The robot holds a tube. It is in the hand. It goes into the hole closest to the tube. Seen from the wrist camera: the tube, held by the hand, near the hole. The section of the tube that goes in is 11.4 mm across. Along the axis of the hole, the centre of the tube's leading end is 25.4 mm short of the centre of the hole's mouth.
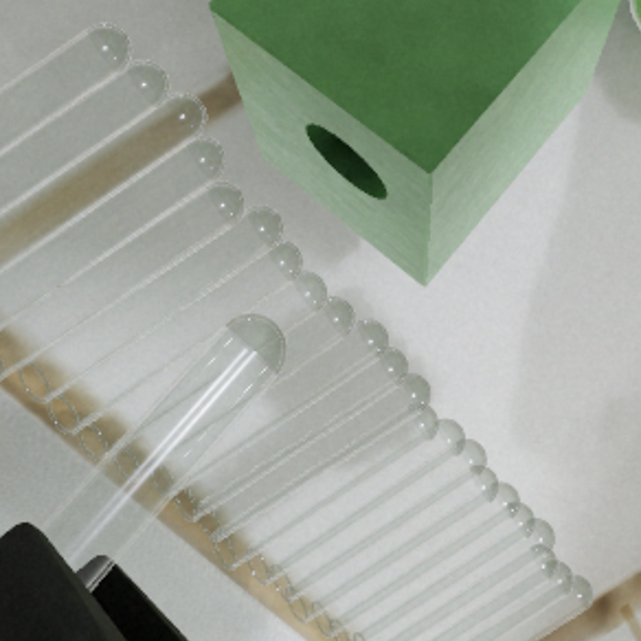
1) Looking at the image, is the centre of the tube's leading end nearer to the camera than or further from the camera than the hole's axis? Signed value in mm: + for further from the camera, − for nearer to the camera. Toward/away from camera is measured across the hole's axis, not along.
5.7
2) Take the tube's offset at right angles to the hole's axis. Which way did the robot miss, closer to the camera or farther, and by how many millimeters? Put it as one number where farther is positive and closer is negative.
+5.7 mm
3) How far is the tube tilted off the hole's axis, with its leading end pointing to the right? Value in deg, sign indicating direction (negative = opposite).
0
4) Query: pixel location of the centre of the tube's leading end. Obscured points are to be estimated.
(275, 322)
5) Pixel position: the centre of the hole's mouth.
(346, 162)
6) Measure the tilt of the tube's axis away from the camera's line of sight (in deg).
85
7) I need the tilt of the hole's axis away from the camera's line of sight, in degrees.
75
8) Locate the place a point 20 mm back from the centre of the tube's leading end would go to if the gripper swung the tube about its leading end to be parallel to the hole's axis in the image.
(186, 424)
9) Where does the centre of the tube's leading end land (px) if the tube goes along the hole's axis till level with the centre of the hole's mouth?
(379, 204)
